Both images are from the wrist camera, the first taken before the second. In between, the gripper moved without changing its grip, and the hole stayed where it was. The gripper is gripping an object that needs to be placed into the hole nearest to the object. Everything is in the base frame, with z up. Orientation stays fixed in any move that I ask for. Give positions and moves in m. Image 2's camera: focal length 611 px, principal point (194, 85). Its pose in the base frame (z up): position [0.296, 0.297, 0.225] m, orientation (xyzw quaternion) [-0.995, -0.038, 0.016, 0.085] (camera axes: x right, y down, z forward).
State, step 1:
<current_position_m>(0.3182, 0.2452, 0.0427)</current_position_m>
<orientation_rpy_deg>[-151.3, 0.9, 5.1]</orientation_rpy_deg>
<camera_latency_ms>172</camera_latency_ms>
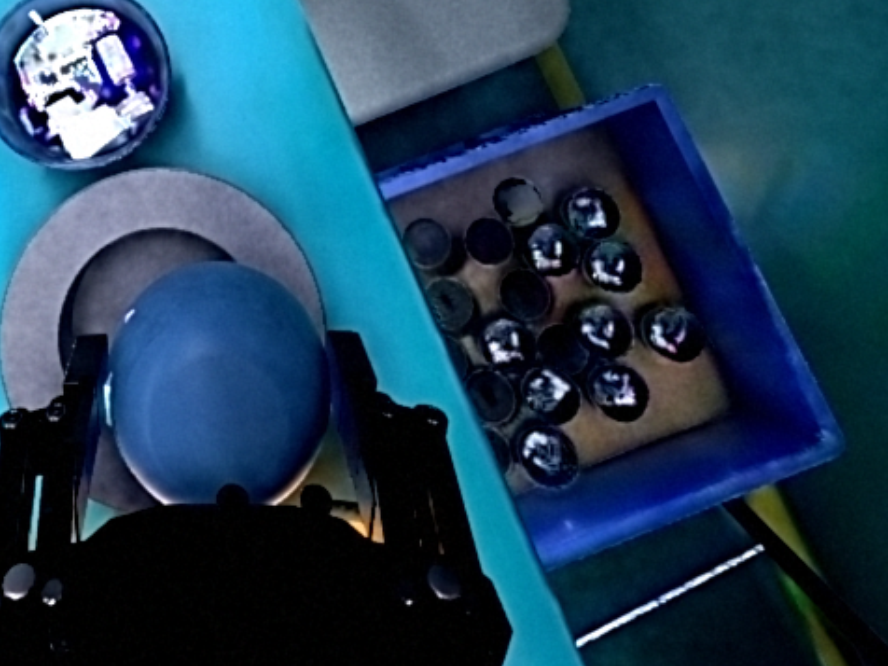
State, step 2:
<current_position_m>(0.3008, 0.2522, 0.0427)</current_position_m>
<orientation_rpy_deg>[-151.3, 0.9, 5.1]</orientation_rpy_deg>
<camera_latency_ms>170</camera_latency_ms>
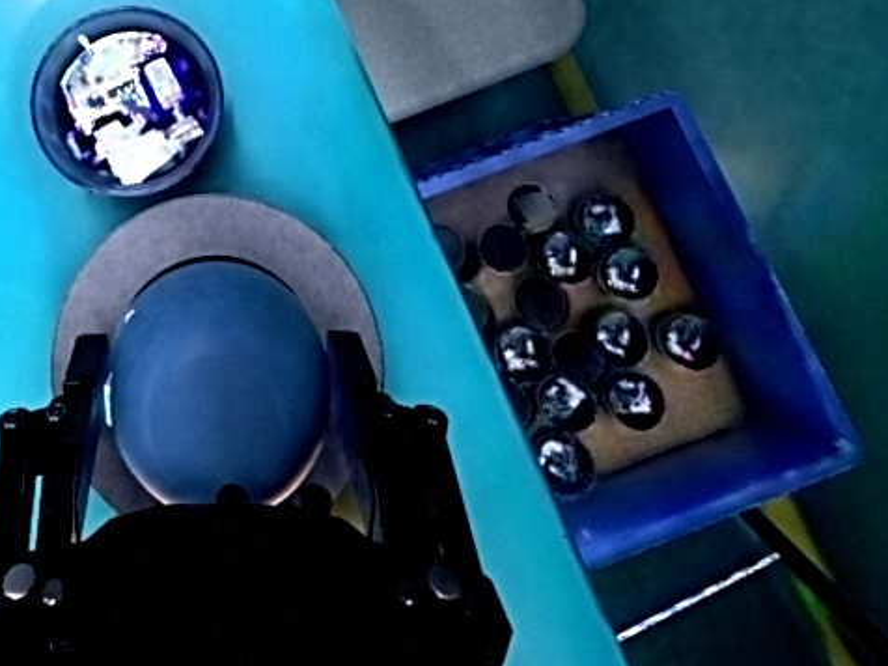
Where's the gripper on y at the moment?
0.2522 m

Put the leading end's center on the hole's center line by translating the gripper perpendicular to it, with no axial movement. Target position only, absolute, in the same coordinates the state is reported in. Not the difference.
(0.3008, 0.2511, 0.0427)

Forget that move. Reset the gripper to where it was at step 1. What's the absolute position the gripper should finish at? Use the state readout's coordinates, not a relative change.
(0.3182, 0.2452, 0.0427)

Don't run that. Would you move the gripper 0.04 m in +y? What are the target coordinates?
(0.3008, 0.2922, 0.0427)

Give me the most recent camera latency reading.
170 ms
